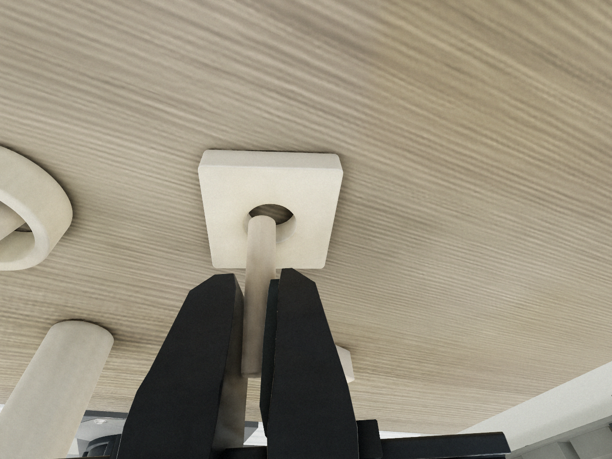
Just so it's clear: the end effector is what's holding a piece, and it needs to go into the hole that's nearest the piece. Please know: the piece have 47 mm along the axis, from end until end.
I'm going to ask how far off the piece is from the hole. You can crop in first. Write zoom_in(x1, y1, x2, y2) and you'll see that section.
zoom_in(170, 140, 360, 330)
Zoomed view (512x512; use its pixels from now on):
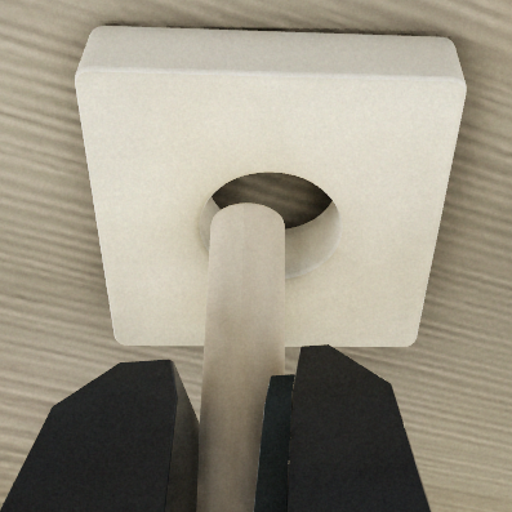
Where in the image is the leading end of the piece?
(248, 221)
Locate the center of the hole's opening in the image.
(271, 230)
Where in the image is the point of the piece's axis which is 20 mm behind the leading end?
(244, 371)
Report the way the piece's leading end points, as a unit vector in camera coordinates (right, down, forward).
[-0.05, -0.84, 0.54]
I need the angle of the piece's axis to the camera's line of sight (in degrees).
56
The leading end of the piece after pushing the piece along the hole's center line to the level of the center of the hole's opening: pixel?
(248, 212)
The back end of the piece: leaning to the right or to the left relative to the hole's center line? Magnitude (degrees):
1° right
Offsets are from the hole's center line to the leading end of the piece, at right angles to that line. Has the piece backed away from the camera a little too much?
No
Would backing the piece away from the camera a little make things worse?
No
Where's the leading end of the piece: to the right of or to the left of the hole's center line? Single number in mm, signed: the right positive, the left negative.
-3
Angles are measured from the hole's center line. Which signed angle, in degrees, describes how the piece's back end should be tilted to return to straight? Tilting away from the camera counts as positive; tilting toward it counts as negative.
-15°
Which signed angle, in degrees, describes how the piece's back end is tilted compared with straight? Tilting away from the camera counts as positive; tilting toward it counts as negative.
+15°
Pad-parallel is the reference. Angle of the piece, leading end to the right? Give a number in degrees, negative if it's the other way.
0
